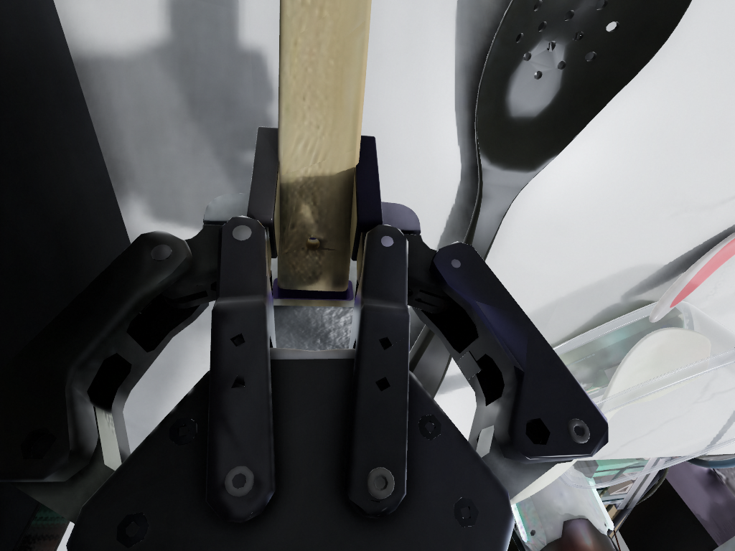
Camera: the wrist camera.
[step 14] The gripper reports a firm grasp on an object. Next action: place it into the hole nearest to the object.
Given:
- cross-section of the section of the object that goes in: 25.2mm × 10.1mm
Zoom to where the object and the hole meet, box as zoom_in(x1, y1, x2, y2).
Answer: zoom_in(160, 0, 530, 370)
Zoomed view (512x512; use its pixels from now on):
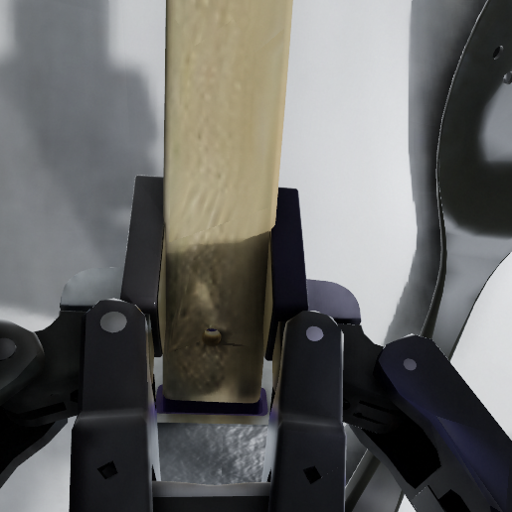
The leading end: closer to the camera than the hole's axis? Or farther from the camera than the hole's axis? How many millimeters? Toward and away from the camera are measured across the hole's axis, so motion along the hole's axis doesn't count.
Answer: 0.4 mm farther
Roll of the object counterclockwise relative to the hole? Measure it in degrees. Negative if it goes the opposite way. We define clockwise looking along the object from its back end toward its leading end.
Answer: 0
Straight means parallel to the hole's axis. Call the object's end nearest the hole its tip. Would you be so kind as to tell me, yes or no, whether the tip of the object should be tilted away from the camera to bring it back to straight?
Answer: Yes
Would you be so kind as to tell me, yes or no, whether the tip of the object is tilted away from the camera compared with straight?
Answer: No
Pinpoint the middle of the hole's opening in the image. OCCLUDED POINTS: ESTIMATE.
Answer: (212, 399)
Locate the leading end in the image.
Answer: (212, 395)
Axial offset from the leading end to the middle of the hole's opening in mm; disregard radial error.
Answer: 1.2 mm
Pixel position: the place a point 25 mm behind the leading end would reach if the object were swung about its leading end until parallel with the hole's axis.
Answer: (216, 312)
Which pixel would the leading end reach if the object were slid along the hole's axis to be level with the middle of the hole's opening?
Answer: (211, 398)
